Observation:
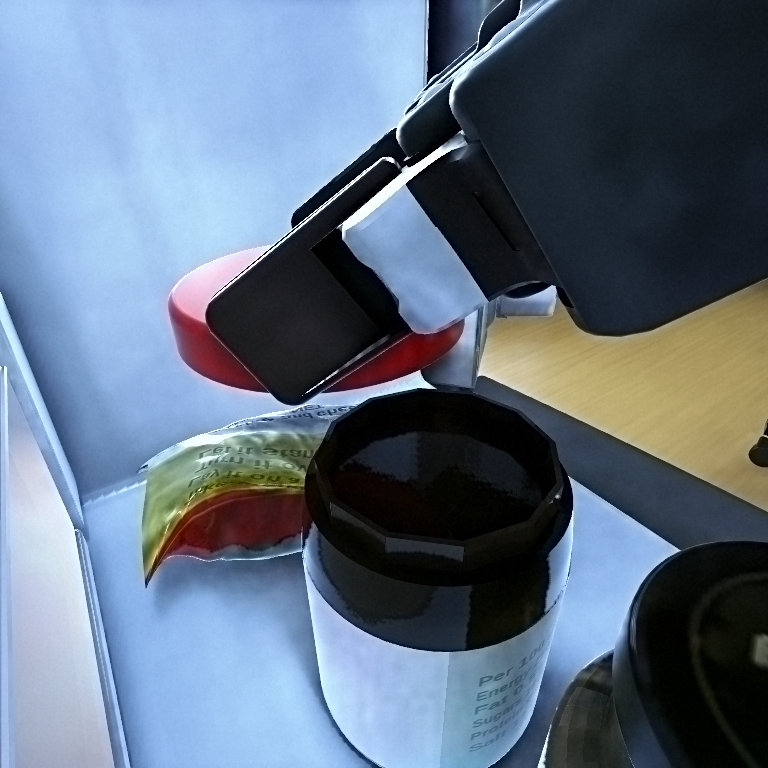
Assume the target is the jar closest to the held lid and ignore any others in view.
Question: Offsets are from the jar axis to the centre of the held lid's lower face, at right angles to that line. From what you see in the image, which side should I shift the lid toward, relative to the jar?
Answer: The right
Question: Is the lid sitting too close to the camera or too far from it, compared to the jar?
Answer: Too far
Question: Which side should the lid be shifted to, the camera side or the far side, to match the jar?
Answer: The camera side, 13.1 mm.
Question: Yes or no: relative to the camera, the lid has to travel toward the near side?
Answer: Yes
